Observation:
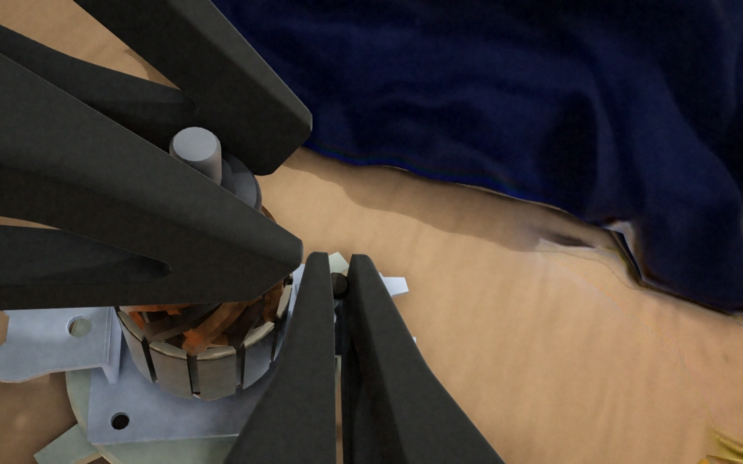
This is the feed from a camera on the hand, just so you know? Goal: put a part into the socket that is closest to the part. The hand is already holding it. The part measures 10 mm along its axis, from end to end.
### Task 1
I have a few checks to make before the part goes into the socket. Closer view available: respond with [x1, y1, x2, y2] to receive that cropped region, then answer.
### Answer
[290, 270, 390, 370]
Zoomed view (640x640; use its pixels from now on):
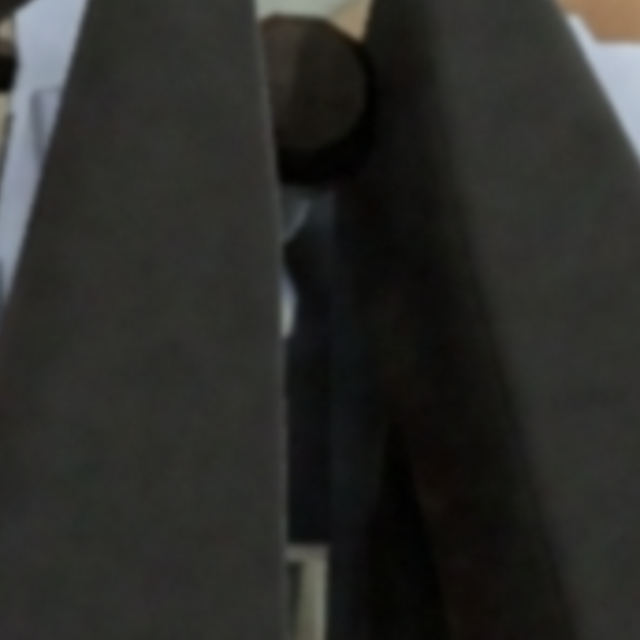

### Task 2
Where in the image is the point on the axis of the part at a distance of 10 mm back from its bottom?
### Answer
[299, 85]

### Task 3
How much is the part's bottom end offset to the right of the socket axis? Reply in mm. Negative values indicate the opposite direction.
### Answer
+0.1

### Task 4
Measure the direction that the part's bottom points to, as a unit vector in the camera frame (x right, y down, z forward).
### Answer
[-0.17, 0.46, 0.87]

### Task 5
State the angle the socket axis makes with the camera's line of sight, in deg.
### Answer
24 degrees

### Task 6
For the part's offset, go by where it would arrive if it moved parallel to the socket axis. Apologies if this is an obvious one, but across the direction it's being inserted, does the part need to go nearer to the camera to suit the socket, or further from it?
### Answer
nearer

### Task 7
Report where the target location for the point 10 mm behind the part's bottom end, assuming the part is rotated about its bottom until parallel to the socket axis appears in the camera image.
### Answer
[299, 72]

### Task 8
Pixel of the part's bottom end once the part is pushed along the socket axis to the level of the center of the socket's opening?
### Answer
[255, 220]

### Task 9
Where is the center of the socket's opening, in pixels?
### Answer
[227, 300]

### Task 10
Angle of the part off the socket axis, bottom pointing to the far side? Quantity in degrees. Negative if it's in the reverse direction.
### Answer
+2

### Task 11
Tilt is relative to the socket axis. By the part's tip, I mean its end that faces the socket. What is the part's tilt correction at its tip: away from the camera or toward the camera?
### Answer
The tip needs 2° toward the camera.

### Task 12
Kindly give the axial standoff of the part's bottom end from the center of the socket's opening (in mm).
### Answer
0.5 mm

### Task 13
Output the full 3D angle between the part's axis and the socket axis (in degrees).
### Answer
2 degrees
